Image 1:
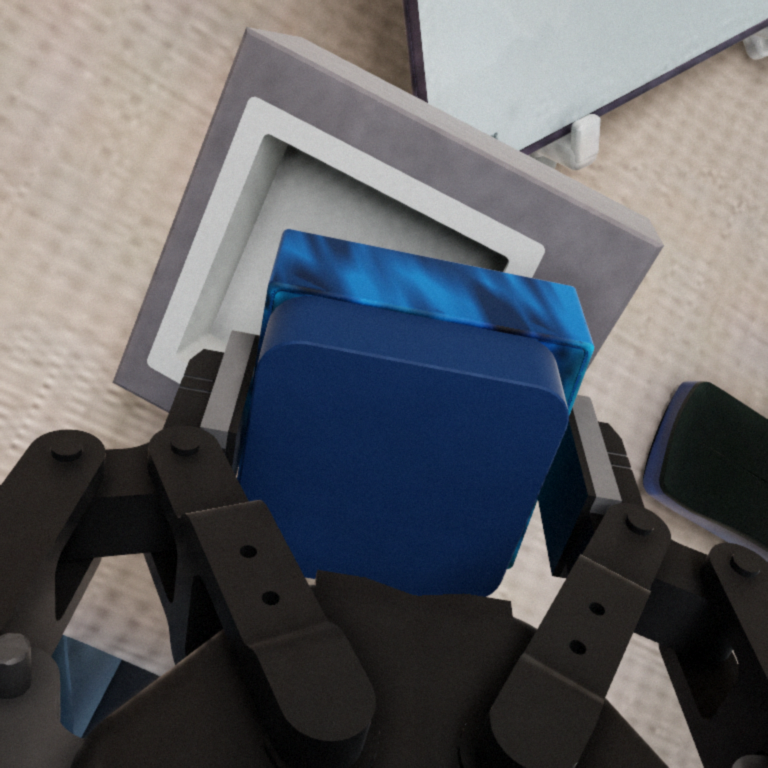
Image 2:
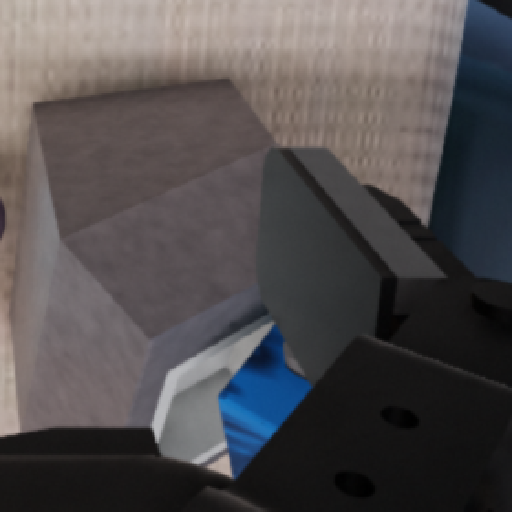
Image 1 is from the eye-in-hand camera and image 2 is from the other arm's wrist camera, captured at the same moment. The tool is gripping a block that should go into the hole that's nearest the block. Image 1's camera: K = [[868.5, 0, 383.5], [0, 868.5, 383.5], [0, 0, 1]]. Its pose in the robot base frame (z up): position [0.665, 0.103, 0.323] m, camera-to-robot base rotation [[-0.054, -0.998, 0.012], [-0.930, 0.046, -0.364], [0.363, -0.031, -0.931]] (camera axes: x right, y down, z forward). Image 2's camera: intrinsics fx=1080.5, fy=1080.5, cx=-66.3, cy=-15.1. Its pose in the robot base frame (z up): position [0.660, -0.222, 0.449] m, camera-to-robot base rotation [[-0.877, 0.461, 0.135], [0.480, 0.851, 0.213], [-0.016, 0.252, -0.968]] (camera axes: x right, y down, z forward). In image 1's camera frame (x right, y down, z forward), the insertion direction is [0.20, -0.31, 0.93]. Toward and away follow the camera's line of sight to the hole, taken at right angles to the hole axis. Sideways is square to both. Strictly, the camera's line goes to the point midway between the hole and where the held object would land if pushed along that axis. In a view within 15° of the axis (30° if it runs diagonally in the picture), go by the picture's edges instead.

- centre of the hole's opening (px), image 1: [336, 316]
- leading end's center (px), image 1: [404, 378]
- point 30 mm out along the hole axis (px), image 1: [302, 348]
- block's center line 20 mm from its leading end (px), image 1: [404, 430]
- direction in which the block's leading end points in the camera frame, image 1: [0.02, -0.57, 0.82]
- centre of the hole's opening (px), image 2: [231, 392]
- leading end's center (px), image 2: [283, 391]
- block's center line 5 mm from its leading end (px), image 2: [297, 398]
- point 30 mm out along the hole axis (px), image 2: [294, 461]
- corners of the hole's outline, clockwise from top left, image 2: [180, 370], [322, 292], [273, 411], [141, 491]
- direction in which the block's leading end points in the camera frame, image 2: [-0.66, -0.21, 0.72]
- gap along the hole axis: 17.6 mm
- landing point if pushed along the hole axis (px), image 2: [245, 351]
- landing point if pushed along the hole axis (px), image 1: [417, 357]
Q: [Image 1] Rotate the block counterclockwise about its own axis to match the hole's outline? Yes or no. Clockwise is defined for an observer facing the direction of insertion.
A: no
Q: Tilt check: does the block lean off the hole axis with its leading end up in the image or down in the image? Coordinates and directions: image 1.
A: up
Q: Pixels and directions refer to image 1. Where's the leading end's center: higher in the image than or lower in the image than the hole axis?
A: lower
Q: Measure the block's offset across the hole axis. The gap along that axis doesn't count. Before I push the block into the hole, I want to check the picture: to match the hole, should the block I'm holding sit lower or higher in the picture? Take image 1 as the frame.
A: higher
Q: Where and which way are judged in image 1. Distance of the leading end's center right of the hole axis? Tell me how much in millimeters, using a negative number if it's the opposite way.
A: 21.2
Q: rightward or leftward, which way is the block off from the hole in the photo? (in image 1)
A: rightward
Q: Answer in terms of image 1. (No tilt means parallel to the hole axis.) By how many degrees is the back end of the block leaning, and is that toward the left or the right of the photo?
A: 10°, toward the right.
